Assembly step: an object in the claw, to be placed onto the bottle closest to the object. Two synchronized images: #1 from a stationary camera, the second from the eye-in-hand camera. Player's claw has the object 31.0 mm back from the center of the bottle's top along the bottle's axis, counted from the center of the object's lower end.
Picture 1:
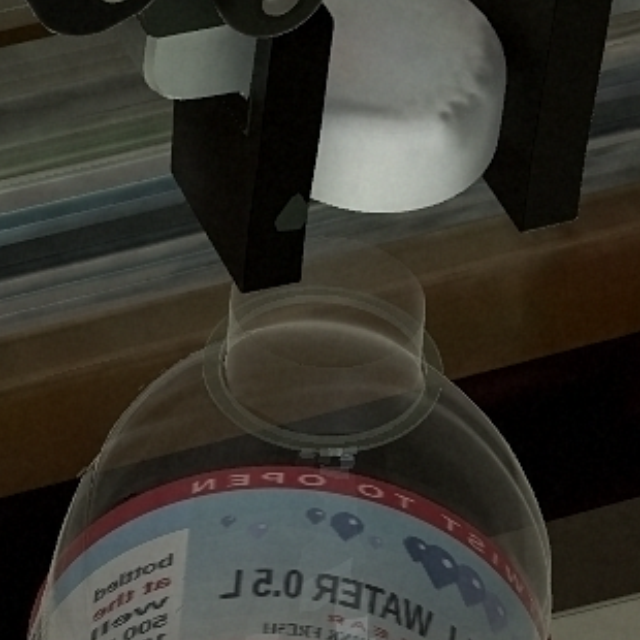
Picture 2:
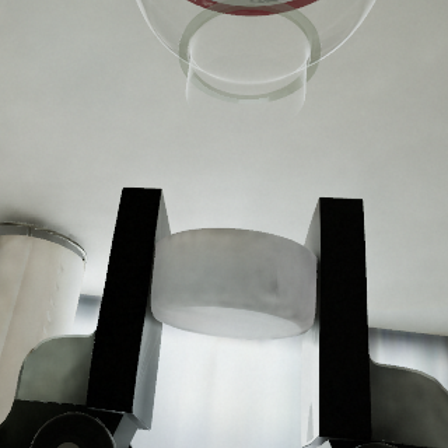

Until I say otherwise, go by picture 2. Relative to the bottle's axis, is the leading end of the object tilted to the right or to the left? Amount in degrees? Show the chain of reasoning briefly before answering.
Leading end at (233, 258)
10 mm back along its center line: (229, 314)
If it were straight, that would be at (228, 312)
The difference has a component of 0.7 px to the right
At about 6.09 px/mm, that's 0.7 / 6.09 = 0.1 mm
Its rear end leans asin(0.1 / 10) = 1° that way, so its leading end points to the left
Answer: 1° left
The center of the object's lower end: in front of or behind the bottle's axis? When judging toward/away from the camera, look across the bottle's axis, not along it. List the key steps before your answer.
Picture 2: leading end at (233, 258), bottle at (243, 97)
Picture 1: leading end at (368, 122), bottle at (327, 301)
Let g be the gap along the axis, d the offset away from picture 2's camera, and s the offset to the right in picture 2
s ≈ 0.6 mm
In picture 2 it looks 27.1 mm out along the axis: 0.76 g + 0.65 d = 27.1
In picture 1 it looks 19.8 mm out along the axis: 0.74 g - 0.61 d + 0.28 s = 19.8
Solving: g = 31.0 mm, d = 5.4 mm
Answer: behind
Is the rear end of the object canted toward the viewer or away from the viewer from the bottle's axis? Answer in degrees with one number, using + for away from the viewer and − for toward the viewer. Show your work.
If it were straight, the object would be seen about 65° from end-on
It's seen about 71° from end-on
Its rear end leans 71 - 65 = 6° away from the viewer, so its leading end points toward the viewer
Answer: 6
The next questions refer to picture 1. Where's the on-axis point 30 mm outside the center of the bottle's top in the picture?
(343, 99)
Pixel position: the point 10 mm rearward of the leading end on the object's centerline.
(379, 56)
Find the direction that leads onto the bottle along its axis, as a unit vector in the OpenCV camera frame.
[-0.05, 0.75, 0.66]
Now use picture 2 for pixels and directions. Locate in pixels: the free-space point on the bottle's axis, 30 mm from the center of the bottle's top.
(231, 238)
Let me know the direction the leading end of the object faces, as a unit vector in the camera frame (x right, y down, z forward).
[0.13, -0.92, 0.36]
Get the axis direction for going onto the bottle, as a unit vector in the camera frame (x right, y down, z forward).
[0.15, -0.88, 0.44]
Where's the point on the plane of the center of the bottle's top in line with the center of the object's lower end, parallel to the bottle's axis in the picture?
(245, 116)
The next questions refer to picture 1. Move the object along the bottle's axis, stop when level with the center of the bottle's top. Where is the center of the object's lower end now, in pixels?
(351, 331)
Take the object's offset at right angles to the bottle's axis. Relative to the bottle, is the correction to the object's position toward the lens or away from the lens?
Away from the lens
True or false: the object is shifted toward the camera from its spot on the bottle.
True
